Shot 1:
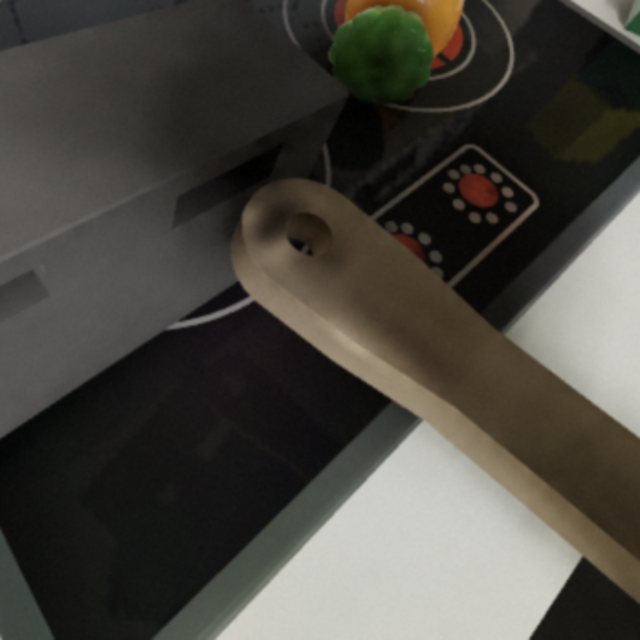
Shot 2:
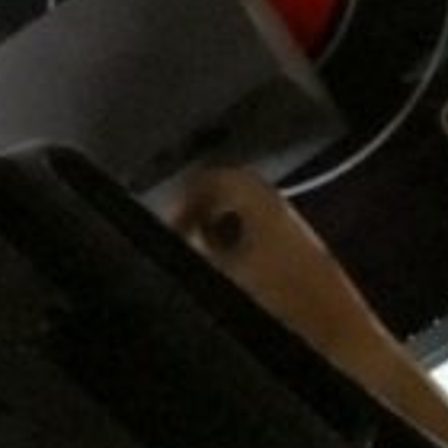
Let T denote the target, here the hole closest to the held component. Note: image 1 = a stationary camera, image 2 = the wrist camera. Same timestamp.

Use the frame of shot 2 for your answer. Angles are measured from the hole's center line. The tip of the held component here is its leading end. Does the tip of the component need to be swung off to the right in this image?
Yes.
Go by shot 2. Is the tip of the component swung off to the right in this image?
No.
